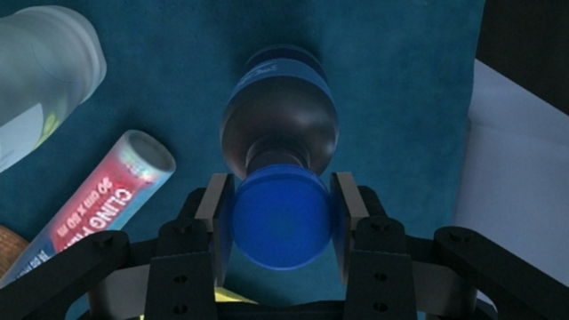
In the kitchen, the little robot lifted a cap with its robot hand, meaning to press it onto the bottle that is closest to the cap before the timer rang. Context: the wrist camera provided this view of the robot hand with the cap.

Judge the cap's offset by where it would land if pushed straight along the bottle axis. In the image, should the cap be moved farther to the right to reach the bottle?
No
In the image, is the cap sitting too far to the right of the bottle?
Yes
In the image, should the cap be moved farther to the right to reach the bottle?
No
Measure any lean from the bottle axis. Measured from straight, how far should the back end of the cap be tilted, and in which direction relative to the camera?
17°, away from the camera
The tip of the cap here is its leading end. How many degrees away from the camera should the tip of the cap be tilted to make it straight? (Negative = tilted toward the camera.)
-17°
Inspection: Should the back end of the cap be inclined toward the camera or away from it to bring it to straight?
The back end should be inclined 17° away from the camera.
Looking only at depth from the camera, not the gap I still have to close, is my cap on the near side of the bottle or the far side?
It's on the near side.
